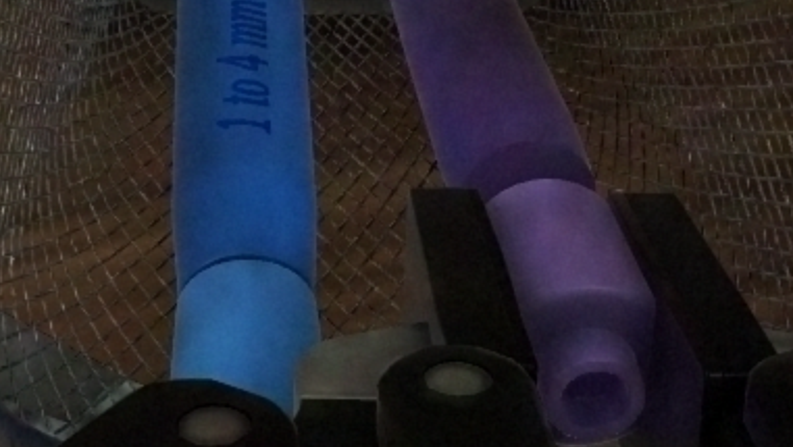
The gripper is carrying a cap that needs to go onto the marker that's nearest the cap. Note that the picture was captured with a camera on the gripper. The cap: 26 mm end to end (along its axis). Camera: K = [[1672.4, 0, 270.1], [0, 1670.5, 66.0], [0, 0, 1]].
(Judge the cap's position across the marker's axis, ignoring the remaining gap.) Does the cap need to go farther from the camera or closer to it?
Farther from the camera, by 6 mm.

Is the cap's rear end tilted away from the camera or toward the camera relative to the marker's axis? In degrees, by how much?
away, 1°
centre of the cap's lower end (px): (542, 243)
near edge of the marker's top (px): (508, 143)
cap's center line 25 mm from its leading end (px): (590, 395)
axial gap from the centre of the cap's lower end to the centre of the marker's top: 18 mm
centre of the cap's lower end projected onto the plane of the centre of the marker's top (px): (513, 157)
